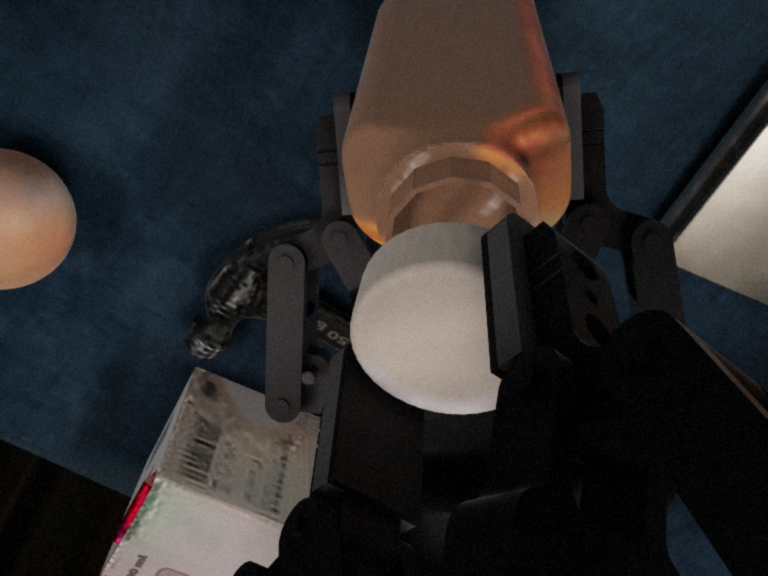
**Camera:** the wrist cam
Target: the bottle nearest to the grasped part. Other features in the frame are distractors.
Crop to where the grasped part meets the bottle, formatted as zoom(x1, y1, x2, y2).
zoom(250, 100, 620, 470)
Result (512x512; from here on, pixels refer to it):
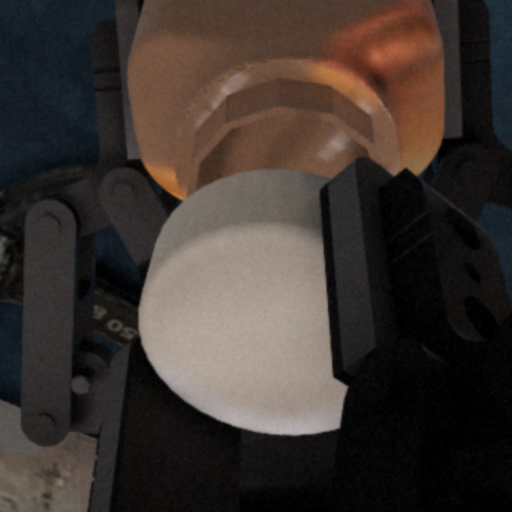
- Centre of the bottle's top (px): [286, 196]
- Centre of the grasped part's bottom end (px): [283, 276]
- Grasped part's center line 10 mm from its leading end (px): [278, 318]
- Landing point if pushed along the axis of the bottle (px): [283, 194]
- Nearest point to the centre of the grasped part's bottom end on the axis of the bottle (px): [286, 279]
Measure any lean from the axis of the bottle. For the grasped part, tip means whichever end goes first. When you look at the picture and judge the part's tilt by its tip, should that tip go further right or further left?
The tip should go further left.
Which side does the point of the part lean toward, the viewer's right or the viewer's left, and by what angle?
The viewer's right, 4.4°
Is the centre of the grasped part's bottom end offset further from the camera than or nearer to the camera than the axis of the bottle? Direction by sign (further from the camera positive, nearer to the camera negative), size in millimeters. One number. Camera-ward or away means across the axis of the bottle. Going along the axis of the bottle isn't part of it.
-1
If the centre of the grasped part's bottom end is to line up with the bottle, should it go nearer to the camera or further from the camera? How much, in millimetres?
1 mm further
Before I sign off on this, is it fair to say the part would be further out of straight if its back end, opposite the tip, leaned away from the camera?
Yes
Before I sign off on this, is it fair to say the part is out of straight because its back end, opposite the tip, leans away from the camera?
Yes
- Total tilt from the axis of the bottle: 5.1°
